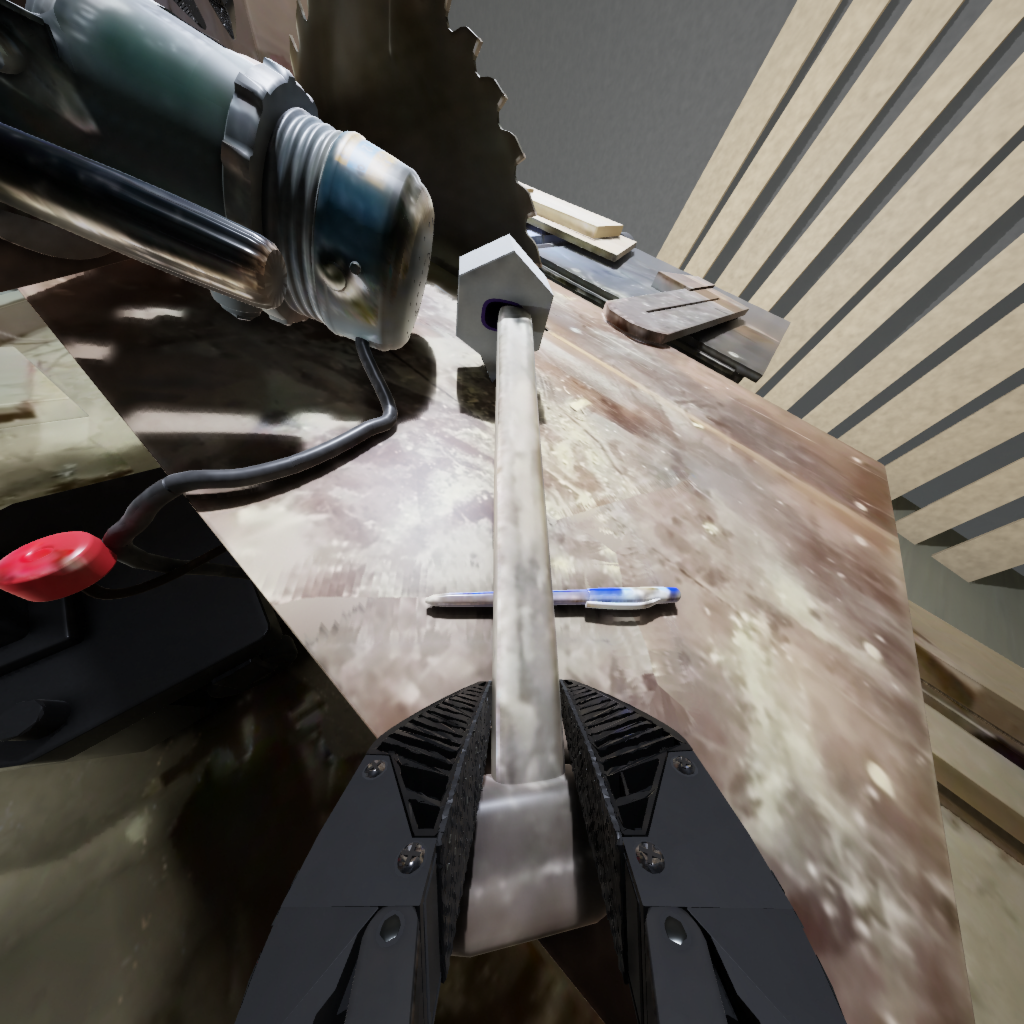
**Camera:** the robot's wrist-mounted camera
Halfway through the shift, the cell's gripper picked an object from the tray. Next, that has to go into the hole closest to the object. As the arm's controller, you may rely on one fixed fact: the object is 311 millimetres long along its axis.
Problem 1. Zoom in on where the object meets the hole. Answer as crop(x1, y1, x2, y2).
crop(430, 250, 570, 390)
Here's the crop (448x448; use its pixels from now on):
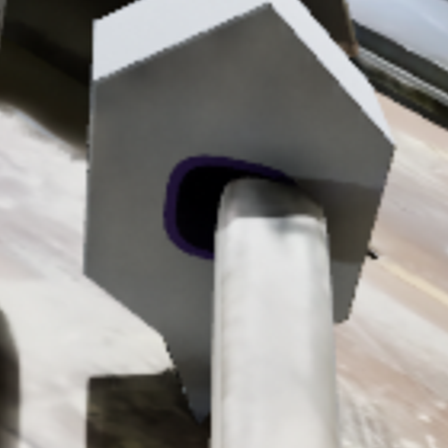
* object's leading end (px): (270, 215)
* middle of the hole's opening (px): (233, 213)
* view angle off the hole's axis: 22°
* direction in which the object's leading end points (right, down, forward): [-0.02, -0.89, 0.45]
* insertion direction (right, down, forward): [-0.09, -0.82, 0.56]
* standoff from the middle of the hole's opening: 2.3 mm
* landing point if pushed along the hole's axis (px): (269, 211)
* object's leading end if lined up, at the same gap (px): (234, 218)
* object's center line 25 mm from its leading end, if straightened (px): (280, 264)
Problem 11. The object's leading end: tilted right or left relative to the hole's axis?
right
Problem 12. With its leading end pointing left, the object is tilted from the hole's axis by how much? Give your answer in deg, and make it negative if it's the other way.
-5
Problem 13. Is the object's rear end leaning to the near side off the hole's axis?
no
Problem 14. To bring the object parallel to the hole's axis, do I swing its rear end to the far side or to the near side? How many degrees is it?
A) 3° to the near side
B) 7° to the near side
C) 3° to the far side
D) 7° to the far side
B
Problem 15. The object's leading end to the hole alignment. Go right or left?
left
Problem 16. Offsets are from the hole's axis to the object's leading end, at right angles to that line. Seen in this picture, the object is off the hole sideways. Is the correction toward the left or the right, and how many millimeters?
Toward the left, 8.6 mm
